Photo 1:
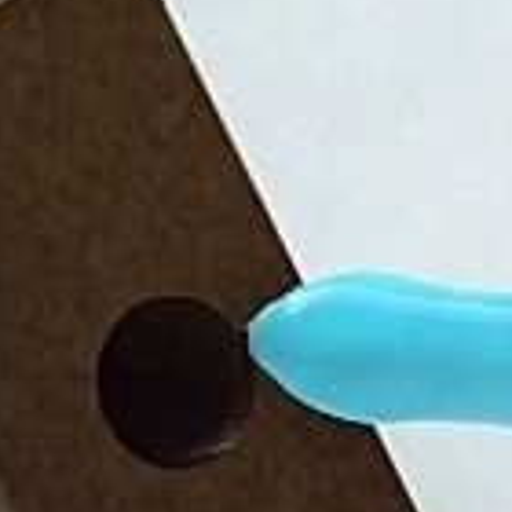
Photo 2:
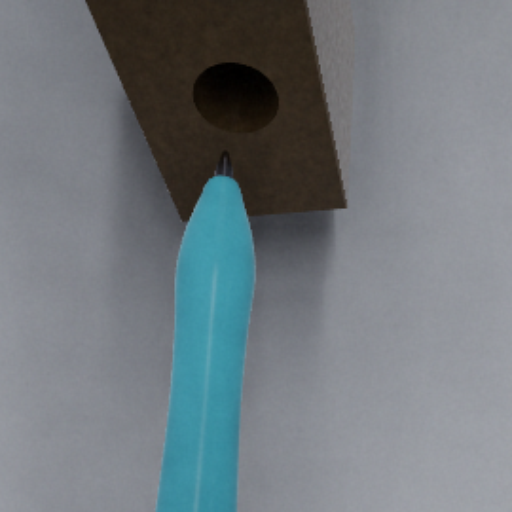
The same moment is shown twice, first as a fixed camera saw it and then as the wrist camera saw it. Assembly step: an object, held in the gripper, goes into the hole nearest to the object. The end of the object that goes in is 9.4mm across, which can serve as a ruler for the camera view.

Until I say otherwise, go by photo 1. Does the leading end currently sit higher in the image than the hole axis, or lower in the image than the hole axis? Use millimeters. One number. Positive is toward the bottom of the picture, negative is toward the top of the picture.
-2
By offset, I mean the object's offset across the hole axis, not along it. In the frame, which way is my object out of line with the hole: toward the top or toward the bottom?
top
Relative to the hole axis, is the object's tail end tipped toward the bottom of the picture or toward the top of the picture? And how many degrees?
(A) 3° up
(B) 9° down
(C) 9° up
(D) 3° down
B
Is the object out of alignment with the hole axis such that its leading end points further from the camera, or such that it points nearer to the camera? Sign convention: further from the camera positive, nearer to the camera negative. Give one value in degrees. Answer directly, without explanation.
-1
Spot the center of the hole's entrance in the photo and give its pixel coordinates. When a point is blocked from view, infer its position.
(175, 382)
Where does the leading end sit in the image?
(237, 334)
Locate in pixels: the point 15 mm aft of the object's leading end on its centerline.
(353, 344)
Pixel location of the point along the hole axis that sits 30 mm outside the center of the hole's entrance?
(387, 334)
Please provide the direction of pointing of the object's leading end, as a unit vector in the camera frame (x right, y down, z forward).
[-0.50, -0.04, 0.87]
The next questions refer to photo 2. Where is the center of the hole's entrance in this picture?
(235, 99)
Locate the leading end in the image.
(225, 150)
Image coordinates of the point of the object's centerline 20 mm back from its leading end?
(213, 297)
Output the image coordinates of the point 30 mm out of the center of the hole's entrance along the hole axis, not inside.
(215, 288)
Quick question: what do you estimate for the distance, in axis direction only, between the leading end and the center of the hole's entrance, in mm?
11
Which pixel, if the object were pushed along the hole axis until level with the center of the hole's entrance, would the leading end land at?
(232, 85)
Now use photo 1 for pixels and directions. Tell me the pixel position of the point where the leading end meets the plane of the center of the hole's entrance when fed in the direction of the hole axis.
(163, 351)
